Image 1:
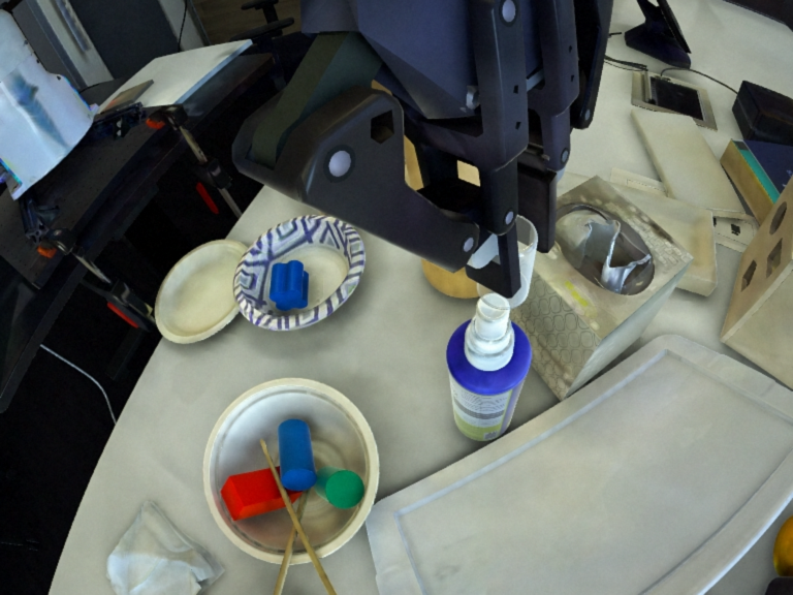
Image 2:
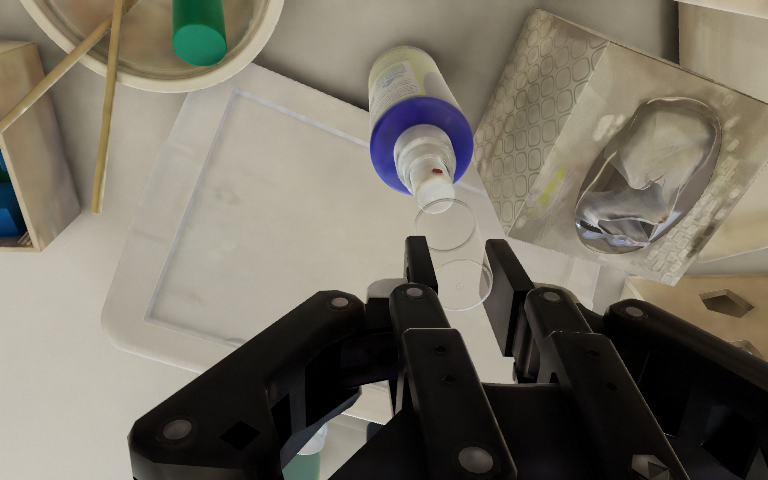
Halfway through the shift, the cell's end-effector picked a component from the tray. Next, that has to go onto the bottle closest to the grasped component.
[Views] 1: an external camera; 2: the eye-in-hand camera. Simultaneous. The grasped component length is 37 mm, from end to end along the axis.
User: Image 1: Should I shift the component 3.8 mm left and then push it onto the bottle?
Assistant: Yes. It's already straight, so go ahead.

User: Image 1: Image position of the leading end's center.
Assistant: (502, 286)

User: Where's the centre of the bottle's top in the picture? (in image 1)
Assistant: (493, 306)

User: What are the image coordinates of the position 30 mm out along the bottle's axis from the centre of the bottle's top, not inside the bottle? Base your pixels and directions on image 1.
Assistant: (495, 269)

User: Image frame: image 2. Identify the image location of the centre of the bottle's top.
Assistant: (435, 196)

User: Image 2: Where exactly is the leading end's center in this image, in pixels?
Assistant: (445, 225)

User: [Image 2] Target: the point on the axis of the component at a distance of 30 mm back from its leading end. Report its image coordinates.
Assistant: (456, 273)

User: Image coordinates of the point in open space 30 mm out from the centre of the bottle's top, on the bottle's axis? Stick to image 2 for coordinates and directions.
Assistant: (445, 233)

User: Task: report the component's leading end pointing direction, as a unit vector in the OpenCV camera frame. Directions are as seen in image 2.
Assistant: [-0.02, -0.53, 0.85]

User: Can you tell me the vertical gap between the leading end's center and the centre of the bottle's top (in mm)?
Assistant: 17.9 mm

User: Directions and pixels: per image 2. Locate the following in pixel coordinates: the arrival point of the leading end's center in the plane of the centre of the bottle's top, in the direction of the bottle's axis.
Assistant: (439, 204)

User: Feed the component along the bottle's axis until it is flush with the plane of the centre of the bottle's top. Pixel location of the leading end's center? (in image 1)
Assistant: (500, 307)

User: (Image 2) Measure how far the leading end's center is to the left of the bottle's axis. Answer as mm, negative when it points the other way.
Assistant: -0.6
